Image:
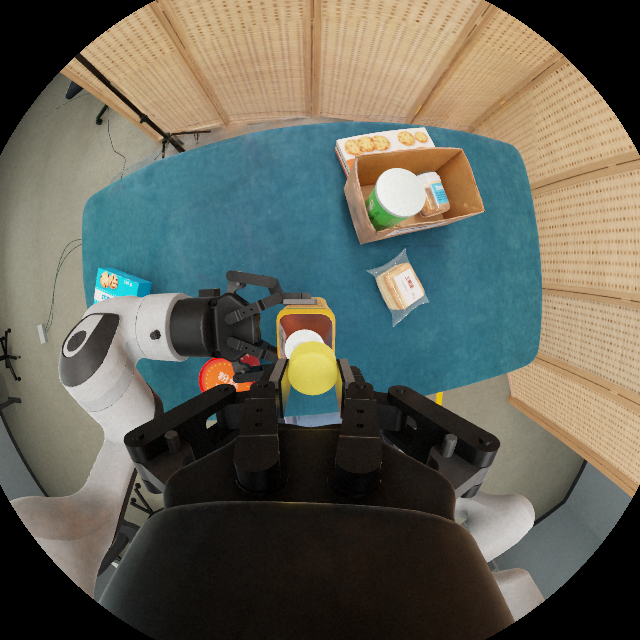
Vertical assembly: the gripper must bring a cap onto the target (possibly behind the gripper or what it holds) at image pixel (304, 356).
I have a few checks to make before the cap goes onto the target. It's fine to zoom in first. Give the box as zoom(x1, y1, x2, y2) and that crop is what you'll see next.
zoom(260, 300, 360, 400)
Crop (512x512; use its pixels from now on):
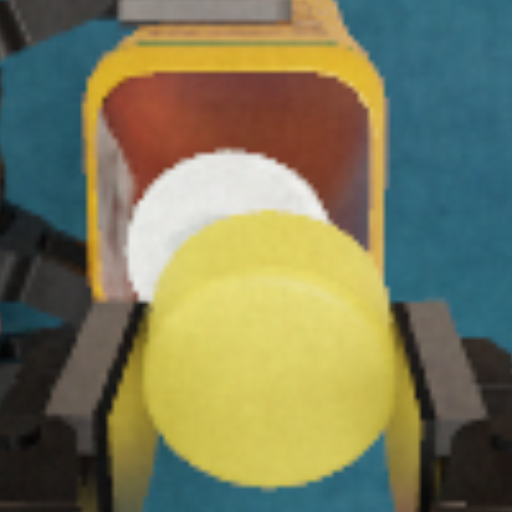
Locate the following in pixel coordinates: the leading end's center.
(270, 318)
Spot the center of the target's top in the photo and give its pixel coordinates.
(226, 286)
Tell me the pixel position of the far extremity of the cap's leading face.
(263, 418)
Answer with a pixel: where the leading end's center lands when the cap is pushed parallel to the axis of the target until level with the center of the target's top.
(270, 271)
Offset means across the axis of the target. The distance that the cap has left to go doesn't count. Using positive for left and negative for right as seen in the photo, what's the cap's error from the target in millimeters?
-6.1 mm
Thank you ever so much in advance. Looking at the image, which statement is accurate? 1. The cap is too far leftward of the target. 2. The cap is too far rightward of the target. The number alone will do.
2
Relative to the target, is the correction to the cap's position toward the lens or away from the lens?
Away from the lens
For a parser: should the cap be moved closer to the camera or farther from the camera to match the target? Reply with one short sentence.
It should be moved farther from the camera.
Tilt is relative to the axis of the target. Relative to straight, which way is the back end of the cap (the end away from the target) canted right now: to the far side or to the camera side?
Far side
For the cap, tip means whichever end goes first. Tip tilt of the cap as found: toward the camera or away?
As found, the tip is tilted 9° toward the camera.
